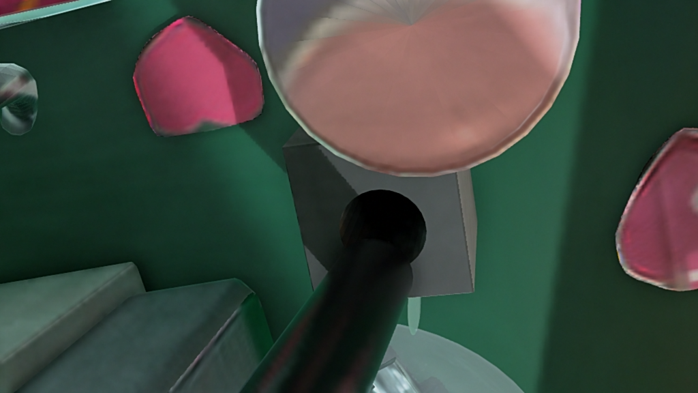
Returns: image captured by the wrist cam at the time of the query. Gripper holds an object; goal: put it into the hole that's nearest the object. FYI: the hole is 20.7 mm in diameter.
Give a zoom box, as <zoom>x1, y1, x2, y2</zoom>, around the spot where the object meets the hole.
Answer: <zoom>260, 83, 570, 393</zoom>
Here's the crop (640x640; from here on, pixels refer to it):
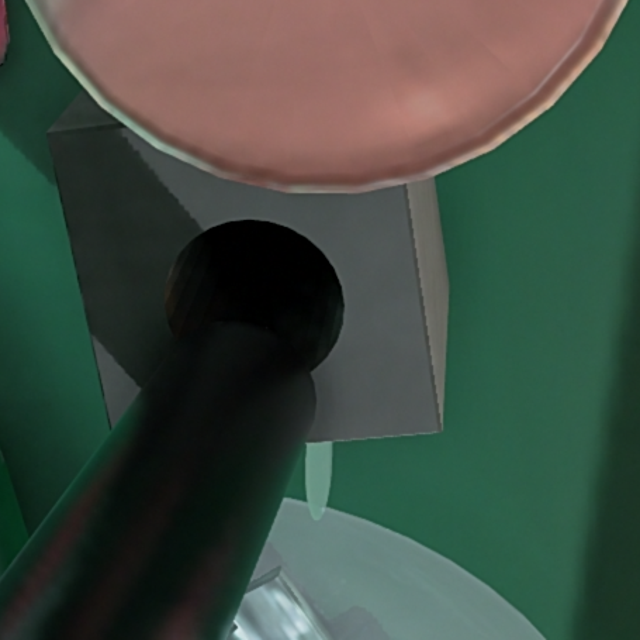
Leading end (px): [237, 395]
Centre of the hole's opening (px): [253, 305]
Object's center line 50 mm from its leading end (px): [133, 579]
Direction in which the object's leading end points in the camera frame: [0.21, -0.22, 0.95]
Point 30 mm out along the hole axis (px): [213, 424]
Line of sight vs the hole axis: 24°
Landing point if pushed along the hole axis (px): [239, 389]
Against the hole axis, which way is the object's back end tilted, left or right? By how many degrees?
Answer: Left, 4°
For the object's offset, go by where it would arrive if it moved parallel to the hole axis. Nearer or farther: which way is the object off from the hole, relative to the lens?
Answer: Farther
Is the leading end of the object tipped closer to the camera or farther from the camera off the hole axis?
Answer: Farther
